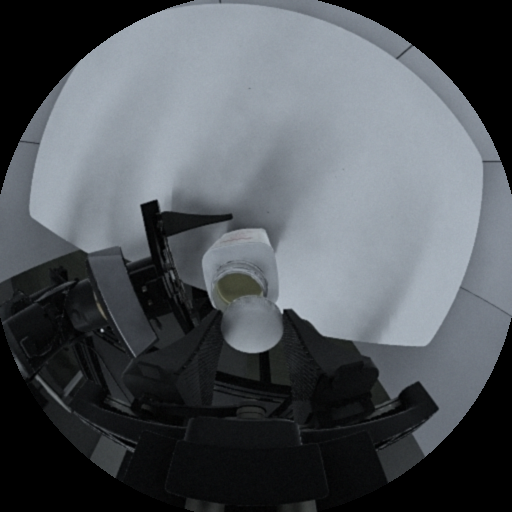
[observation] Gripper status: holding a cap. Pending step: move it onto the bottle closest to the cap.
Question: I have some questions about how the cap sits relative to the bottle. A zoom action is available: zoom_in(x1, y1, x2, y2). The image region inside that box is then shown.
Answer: zoom_in(160, 250, 300, 390)
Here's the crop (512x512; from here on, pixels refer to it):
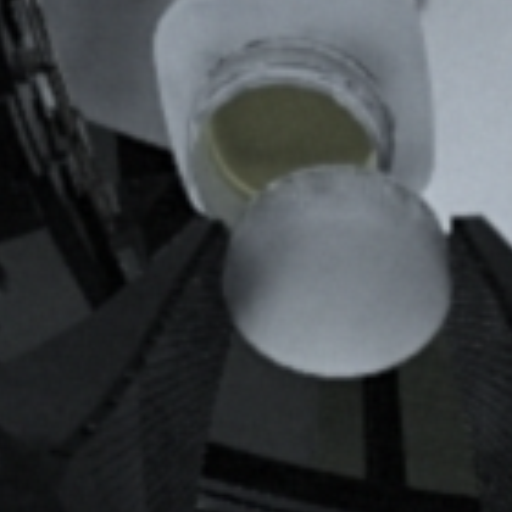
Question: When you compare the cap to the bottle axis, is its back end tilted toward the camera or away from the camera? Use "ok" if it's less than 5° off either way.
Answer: ok
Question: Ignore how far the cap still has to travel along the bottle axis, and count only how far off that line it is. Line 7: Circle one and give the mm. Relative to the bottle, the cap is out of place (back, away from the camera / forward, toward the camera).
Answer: Back, away from the camera, 16.2 mm
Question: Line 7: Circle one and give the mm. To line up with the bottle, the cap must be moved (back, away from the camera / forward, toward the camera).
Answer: Forward, toward the camera, 16.2 mm
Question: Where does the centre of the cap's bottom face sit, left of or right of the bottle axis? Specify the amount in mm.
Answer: 11.1 mm right
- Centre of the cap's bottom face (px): [338, 261]
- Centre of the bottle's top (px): [284, 171]
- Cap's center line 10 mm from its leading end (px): [337, 293]
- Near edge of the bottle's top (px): [291, 76]
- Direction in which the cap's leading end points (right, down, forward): [-0.01, -0.23, 0.97]
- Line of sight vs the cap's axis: 34°
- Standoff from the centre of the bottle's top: 2.6 mm
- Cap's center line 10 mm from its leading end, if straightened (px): [337, 294]
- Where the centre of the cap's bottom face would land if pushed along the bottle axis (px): [338, 253]
